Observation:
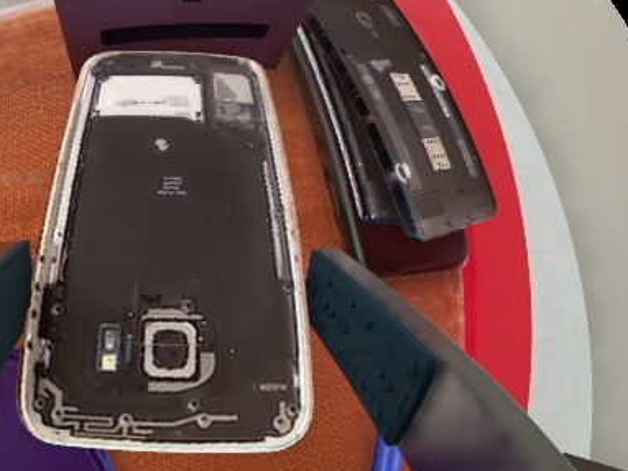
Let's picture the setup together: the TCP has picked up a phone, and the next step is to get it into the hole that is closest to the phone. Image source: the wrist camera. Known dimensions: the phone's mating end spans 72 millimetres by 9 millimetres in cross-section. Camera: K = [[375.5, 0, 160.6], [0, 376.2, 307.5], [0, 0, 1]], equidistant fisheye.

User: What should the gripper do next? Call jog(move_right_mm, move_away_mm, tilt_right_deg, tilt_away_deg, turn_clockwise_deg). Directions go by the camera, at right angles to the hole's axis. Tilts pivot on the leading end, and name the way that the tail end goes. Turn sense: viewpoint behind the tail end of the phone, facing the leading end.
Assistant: jog(7.6, 1.5, 6, 20, 1)
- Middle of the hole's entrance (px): [186, 31]
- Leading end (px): [174, 59]
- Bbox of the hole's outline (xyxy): [99, 24, 270, 46]
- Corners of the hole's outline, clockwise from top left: [99, 30], [270, 24], [264, 39], [101, 46]
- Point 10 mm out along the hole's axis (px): [191, 47]
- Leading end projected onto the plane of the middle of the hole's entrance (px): [168, 32]
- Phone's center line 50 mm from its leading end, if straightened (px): [196, 166]
